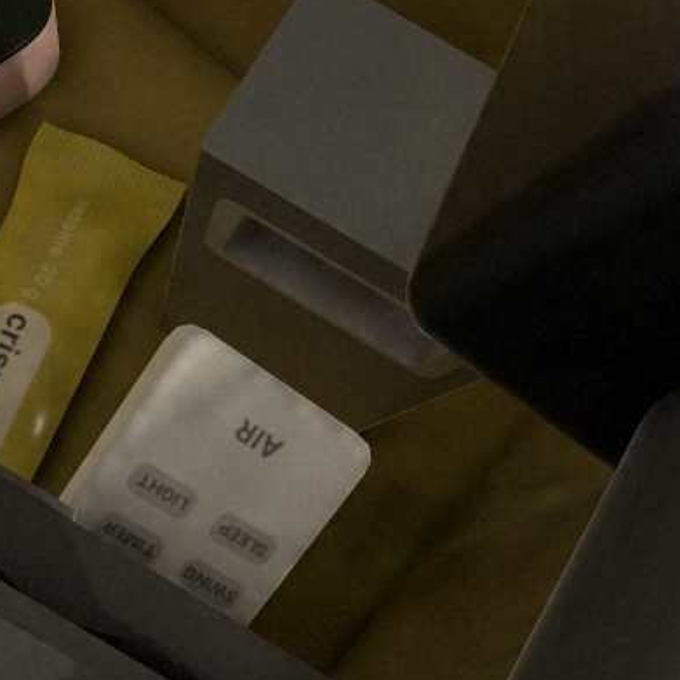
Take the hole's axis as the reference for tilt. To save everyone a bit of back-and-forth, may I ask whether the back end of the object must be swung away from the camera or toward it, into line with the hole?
Toward
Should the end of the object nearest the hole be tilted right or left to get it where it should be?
left
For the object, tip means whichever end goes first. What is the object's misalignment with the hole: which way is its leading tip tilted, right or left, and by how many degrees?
Right, 5 degrees
